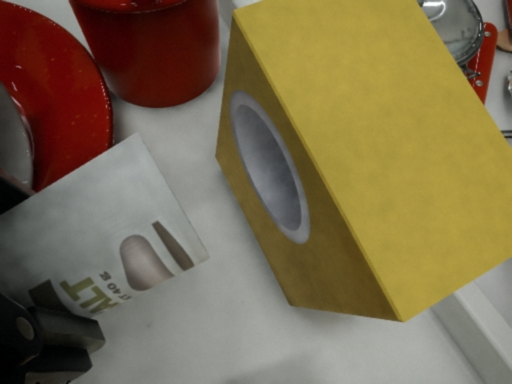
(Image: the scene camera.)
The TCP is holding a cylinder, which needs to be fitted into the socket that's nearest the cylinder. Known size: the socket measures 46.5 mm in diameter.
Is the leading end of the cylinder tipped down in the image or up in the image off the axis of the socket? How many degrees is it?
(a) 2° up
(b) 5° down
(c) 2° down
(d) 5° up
d
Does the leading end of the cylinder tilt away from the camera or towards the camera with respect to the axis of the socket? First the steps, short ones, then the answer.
If it were straight, the cylinder would be seen about 87° from end-on
It's seen about 90° from end-on
Its tail end leans 90 - 87 = 3° away from the camera, so its leading end points towards the camera
Answer: Towards
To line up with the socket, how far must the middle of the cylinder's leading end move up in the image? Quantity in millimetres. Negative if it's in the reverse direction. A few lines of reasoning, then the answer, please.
Leading end at (175,195), socket at (265,169)
Gap along the axis ≈ 31.5 mm
Pushed straight in, it lands at (262,157)
Its miss has a component of 12.2 px up in the image
Scale that way ≈ 2.94 px/mm
Offset = 12.2 / 2.94 = 4.1 mm
Answer: -4.1
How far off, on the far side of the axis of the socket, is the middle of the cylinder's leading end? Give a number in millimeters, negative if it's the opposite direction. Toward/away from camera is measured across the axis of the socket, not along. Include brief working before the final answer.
Leading end at (175,195), socket at (265,169)
Gap along the axis ≈ 31.5 mm
Pushed straight in, it lands at (262,157)
Its miss has a component of 1.8 px towards the camera
Scale that way ≈ 0.83 px/mm
Offset = 1.8 / 0.83 = 2.2 mm
Answer: -2.2
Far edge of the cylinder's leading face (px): (175,196)
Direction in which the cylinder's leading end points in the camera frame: [0.85, -0.49, 0.18]
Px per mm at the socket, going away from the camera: 0.8
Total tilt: 6°
